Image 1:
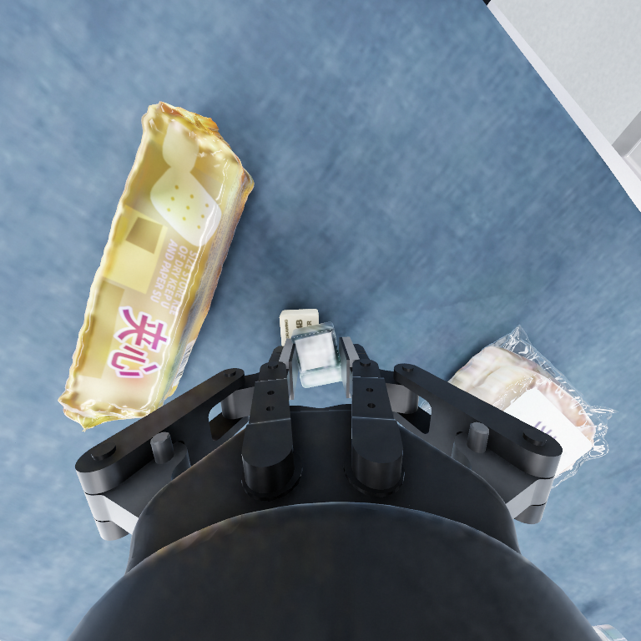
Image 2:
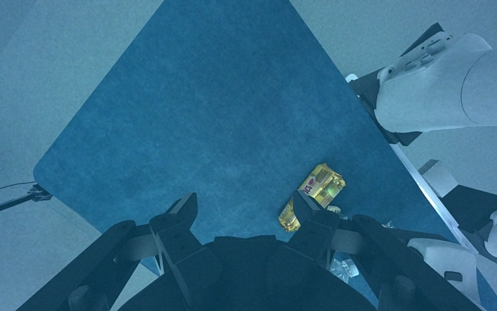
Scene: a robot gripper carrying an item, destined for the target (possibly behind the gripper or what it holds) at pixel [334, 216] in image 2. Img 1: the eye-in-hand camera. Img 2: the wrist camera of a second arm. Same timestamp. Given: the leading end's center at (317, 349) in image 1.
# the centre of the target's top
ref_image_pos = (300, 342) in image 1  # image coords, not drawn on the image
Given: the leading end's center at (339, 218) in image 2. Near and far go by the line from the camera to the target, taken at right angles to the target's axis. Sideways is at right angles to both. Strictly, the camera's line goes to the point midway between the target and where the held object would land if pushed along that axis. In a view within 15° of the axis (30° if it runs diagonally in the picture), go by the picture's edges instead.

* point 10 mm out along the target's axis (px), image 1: (299, 348)
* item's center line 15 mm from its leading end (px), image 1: (318, 358)
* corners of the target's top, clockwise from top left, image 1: (279, 315), (318, 313), (320, 368), (283, 370)
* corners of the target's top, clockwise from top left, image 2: (331, 208), (341, 209), (337, 223), (327, 222)
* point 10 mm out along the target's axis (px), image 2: (336, 218)
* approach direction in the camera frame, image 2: [-0.02, -0.17, 0.98]
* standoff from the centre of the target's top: 0.3 cm
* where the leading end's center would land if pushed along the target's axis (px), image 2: (338, 218)
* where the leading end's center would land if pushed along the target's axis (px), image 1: (317, 347)

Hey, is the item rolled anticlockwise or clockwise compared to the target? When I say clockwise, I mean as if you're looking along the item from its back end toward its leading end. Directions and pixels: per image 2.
anticlockwise

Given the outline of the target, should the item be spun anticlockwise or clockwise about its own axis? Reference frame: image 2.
clockwise

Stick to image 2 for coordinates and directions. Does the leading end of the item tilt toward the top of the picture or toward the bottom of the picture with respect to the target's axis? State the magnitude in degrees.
up, 0.7 degrees

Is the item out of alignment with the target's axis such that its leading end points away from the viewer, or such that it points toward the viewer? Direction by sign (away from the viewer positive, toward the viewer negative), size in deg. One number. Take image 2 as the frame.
+0.6

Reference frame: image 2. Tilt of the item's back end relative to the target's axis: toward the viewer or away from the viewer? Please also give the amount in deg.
toward, 0.6 degrees

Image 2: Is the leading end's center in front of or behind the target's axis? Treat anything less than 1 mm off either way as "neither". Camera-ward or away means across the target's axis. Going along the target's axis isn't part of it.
behind

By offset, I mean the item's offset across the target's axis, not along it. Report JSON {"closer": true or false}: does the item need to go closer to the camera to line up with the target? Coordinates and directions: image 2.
{"closer": true}
